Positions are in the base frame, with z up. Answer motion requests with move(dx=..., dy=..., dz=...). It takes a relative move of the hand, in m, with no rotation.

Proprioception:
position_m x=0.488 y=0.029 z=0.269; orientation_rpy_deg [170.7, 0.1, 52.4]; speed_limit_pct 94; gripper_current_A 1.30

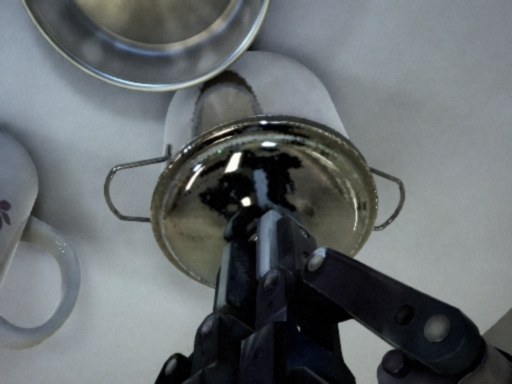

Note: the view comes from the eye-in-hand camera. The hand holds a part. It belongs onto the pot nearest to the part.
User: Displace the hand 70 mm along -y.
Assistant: move(dx=0.000, dy=-0.070, dz=0.000)

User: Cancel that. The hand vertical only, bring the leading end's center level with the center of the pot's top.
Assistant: move(dx=0.000, dy=0.000, dz=-0.005)
